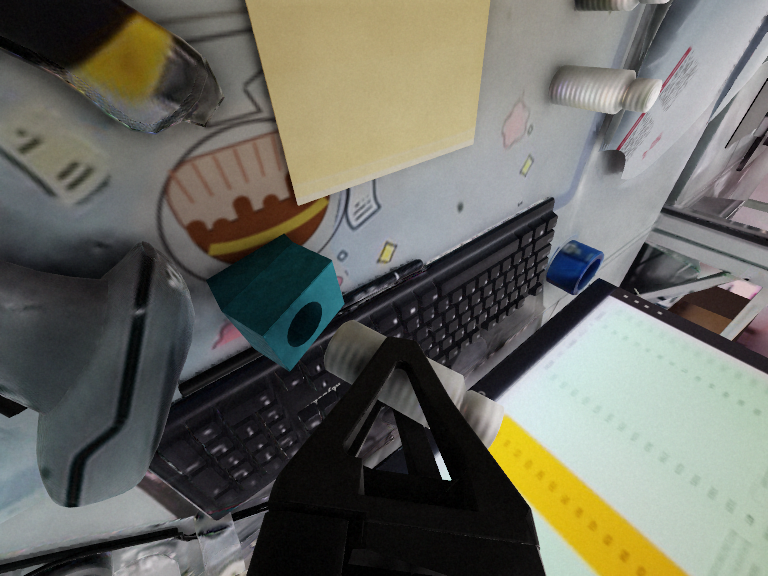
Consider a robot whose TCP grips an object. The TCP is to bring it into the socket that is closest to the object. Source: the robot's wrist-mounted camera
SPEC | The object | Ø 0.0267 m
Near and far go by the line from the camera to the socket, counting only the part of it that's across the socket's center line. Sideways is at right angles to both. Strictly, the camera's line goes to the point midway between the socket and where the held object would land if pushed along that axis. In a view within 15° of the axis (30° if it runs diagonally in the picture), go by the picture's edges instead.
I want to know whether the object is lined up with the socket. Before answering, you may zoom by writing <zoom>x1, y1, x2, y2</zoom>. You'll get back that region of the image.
<zoom>160, 156, 580, 576</zoom>
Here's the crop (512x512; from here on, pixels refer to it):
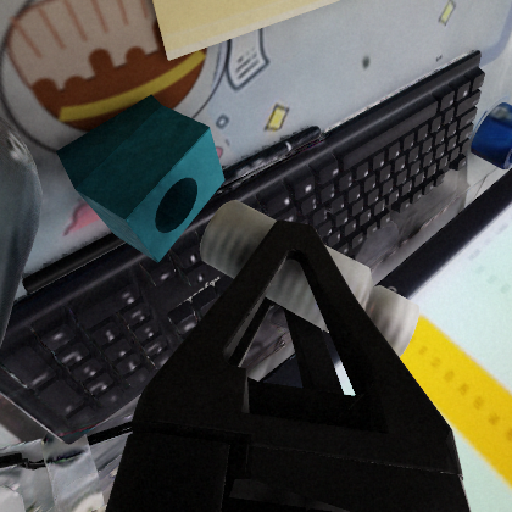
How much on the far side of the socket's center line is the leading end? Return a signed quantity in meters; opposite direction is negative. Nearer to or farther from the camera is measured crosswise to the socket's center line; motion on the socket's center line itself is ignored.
-0.012
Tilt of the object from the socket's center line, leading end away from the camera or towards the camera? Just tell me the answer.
Towards
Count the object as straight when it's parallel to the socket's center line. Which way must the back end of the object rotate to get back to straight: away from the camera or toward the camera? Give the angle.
Toward the camera, 6°
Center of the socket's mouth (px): [177, 205]
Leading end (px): [216, 228]
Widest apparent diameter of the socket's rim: 63 px
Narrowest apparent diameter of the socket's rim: 31 px
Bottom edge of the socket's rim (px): [160, 232]
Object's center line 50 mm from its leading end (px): [331, 290]
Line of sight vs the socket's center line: 60 degrees
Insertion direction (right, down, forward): [-0.85, -0.39, 0.35]
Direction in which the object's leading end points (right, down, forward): [-0.88, -0.41, 0.25]
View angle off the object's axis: 73 degrees
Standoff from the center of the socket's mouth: 0.027 m
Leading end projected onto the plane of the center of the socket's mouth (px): [164, 198]
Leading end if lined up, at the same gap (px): [226, 233]
